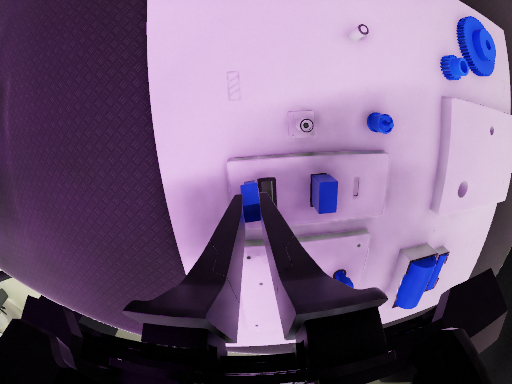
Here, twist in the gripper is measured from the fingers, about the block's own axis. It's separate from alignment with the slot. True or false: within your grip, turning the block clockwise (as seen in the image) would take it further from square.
False
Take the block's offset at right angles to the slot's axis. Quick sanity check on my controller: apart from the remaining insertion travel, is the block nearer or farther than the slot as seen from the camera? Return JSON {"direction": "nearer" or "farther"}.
{"direction": "nearer"}
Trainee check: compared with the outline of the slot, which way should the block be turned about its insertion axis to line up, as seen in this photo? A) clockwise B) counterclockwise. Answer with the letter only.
A
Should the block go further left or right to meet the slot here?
right
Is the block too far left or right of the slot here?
left
